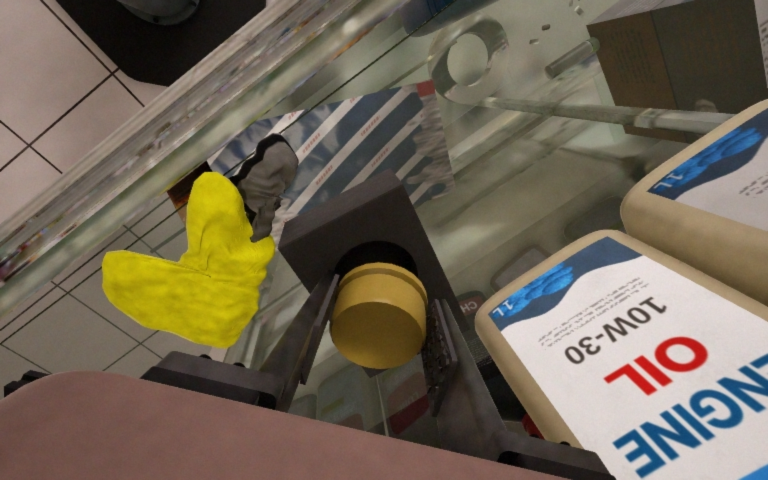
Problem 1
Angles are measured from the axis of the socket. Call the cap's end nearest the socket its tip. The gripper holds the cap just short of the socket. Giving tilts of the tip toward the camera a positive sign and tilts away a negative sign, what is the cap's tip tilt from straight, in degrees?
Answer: +3°

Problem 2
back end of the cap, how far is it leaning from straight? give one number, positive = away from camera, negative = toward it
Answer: +3°

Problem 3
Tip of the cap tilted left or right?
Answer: Right

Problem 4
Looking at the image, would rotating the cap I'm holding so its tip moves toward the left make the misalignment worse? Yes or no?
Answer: No

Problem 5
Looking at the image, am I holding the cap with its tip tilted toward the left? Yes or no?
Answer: No
